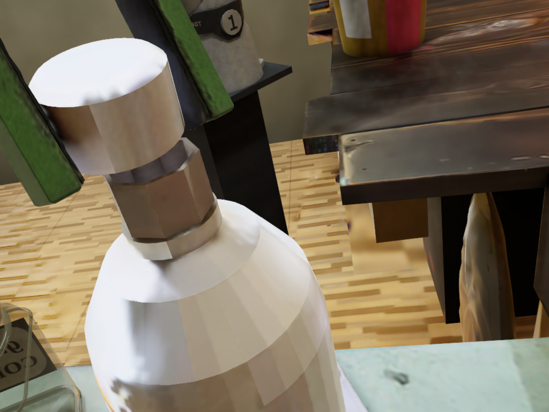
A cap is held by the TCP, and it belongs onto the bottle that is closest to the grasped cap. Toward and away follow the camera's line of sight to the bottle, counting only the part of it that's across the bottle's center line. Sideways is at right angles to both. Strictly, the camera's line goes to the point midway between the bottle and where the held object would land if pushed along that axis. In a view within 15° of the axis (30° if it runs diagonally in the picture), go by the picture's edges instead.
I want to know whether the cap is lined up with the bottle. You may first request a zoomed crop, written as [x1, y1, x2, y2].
[20, 60, 250, 290]
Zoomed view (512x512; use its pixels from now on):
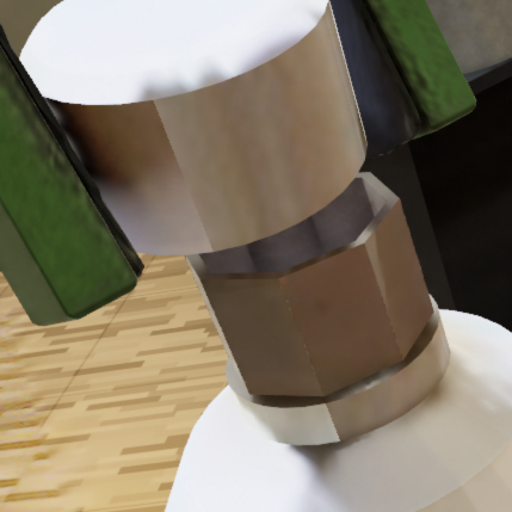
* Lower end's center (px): x=228, y=170
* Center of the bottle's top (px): x=289, y=223
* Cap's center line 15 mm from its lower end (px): x=185, y=54
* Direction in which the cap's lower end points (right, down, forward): [0.12, 0.75, 0.65]
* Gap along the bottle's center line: 9.4 mm
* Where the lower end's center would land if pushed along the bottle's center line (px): x=255, y=239
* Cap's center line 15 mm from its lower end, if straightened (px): x=180, y=49
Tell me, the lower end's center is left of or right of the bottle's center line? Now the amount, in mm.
4.5 mm left
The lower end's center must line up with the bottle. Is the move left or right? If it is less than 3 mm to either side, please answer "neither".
Right
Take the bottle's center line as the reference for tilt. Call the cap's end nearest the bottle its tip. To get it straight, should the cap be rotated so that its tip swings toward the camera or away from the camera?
Toward the camera
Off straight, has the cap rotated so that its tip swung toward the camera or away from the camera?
Away from the camera
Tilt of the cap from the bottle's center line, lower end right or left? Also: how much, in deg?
1 degree left
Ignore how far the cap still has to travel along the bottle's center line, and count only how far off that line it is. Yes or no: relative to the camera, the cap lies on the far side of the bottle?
No
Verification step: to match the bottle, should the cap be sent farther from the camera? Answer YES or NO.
YES
